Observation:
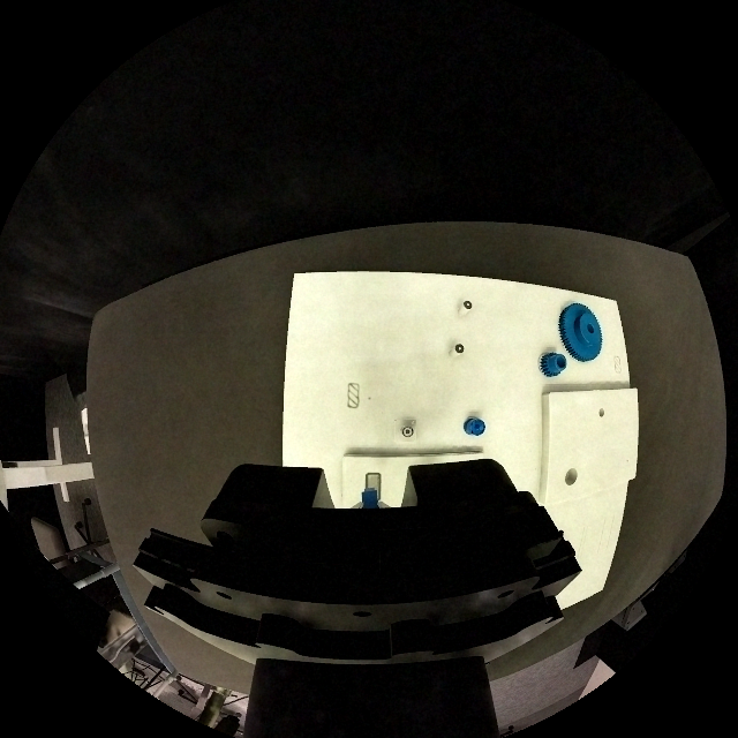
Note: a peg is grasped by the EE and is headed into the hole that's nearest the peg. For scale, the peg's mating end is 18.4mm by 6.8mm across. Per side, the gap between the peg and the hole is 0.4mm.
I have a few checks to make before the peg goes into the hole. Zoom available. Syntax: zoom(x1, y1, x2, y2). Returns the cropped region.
zoom(310, 420, 430, 540)
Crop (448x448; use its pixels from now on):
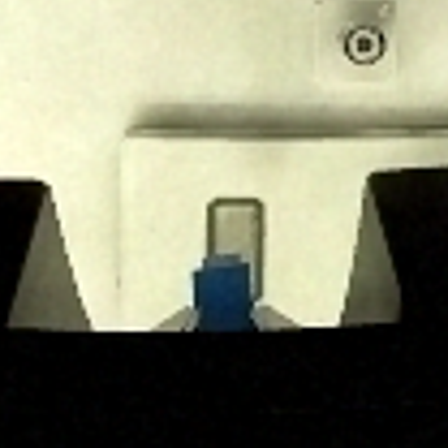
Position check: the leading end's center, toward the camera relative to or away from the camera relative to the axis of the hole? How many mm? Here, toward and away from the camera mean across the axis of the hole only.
toward, 0.2 mm
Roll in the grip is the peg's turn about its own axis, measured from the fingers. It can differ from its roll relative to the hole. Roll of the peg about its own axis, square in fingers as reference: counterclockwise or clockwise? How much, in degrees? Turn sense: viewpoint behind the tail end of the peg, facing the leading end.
counterclockwise, 6 degrees
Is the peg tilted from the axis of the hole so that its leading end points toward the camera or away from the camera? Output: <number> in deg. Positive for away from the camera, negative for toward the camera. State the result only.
-4
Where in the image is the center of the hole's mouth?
(235, 251)
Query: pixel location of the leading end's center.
(227, 301)
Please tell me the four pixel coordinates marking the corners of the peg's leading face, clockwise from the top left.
(201, 257), (239, 252), (252, 344), (214, 348)
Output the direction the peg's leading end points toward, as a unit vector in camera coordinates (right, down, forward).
[-0.01, 0.10, 0.99]
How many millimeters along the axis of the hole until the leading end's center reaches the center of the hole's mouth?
Unclear at this size: roughly 31 to 54 mm. A closer look would help.
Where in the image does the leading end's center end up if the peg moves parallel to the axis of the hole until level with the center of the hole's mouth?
(227, 251)
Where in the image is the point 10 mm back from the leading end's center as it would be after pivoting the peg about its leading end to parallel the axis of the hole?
(226, 319)
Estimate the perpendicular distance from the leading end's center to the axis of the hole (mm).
1.7 mm
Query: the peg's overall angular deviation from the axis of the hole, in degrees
4 degrees
